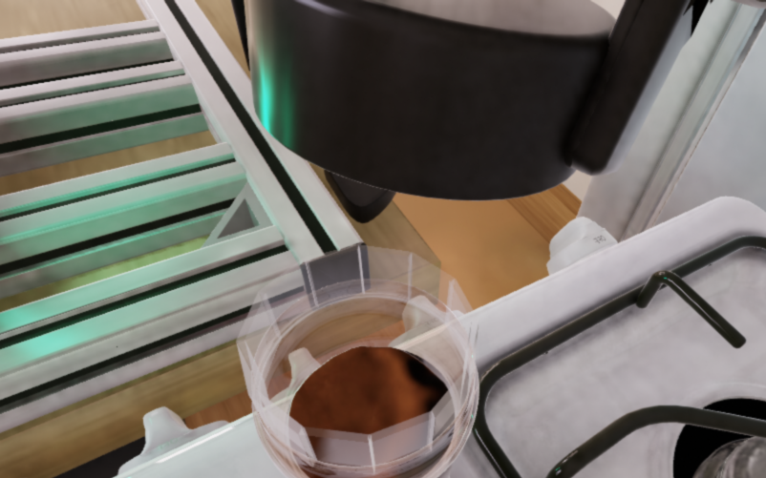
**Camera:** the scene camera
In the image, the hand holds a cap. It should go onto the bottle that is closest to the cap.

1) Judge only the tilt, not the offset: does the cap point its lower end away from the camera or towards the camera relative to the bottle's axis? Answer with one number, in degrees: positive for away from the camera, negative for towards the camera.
-10
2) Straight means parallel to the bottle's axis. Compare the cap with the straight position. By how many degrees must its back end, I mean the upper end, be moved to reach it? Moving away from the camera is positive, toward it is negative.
-10°
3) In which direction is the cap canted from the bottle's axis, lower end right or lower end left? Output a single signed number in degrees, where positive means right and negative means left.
-6
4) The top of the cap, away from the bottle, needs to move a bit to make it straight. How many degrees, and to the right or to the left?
6° to the left
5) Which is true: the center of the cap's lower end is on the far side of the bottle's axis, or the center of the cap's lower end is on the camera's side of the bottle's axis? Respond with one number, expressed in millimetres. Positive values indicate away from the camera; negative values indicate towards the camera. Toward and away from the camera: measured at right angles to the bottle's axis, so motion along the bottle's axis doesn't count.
17
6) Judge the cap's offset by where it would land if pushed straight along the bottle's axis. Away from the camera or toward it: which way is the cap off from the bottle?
away
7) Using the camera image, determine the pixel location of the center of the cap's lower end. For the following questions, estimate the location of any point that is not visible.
[427, 116]
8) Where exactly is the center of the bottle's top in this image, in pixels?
[363, 329]
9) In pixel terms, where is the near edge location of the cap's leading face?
[444, 201]
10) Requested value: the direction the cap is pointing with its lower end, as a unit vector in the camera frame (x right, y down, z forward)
[-0.20, 0.73, 0.66]
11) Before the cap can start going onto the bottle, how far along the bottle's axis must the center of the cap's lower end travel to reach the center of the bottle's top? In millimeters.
34 mm
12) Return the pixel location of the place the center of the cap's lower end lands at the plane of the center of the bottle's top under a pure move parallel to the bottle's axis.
[421, 261]
